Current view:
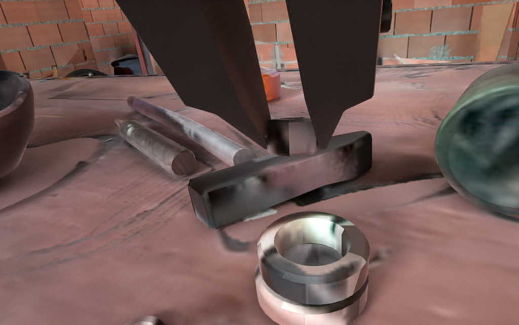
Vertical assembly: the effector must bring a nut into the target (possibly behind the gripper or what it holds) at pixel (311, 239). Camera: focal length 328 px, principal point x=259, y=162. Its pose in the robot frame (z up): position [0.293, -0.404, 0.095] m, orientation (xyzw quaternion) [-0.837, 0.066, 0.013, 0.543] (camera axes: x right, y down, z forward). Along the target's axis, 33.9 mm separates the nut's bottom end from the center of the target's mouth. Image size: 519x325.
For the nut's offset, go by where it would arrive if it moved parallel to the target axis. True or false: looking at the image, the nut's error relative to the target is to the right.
False

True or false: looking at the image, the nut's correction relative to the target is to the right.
True

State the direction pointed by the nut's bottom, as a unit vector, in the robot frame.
[-0.07, -0.24, -0.97]

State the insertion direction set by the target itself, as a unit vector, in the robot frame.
[0.00, 0.00, -1.00]

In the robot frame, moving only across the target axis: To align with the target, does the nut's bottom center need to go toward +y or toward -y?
+y

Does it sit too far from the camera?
No.

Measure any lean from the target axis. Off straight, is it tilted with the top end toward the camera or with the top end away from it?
Top away

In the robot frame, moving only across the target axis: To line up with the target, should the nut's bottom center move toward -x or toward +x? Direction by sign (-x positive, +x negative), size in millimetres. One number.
-5.0

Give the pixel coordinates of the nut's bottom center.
x=293, y=152

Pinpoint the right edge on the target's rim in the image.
x=349, y=239

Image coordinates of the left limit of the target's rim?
x=274, y=240

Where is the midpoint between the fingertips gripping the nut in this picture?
x=295, y=139

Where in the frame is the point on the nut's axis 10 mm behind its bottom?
x=292, y=118

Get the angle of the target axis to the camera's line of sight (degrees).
52°

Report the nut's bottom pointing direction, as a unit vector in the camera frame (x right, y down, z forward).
[0.04, 0.98, 0.17]

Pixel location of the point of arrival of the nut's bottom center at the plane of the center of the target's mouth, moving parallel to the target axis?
x=298, y=245
